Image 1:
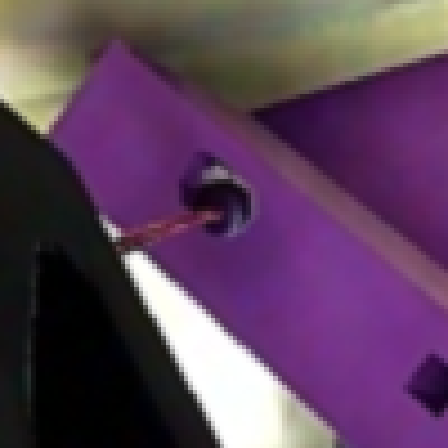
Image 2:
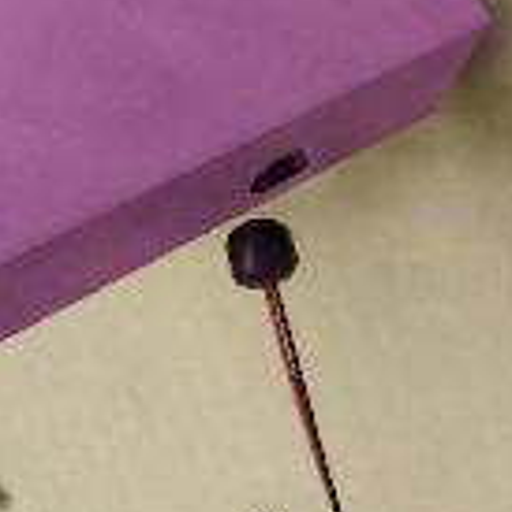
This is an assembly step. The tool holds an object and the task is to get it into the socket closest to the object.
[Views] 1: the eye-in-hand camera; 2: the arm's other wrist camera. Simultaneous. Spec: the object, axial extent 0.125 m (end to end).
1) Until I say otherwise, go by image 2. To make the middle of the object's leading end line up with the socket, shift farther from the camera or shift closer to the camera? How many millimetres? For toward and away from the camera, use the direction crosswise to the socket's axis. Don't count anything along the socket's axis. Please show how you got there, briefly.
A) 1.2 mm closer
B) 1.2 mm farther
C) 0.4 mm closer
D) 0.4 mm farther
Image 2: leading end at [255, 229], socket at [283, 169]
Image 1: leading end at [229, 202], socket at [204, 187]
Let g be the gap along the axis, d the offset away from image 2's camera, and s the offset to the right in image 2
s ≈ -5.5 mm
In image 2 it looks 3.1 mm out along the axis: 0.95 g + 0.3 d + 0.01 s = 3.1
In image 1 it looks 0.4 mm across the axis (down is positive): -0.99 d + 0.14 s = 0.4
Solving: g = 3.7 mm, d = -1.2 mm
Answer: B

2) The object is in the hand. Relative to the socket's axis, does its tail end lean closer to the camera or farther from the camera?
closer

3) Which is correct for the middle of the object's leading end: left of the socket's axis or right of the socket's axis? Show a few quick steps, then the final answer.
Leading end at [255, 229], socket at [283, 169]
Gap along the axis ≈ 3.7 mm
Pushed straight in, it lands at [234, 199]
Its miss has a component of 57.8 px left
Scale that way ≈ 10.51 px/mm
Offset = 57.8 / 10.51 = 5.5 mm
Answer: left
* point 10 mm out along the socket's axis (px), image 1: [161, 168]
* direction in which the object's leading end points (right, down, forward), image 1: [0.28, -0.05, 0.96]
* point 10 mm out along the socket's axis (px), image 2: [343, 251]
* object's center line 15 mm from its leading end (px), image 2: [303, 375]
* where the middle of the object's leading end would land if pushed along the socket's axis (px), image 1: [244, 208]
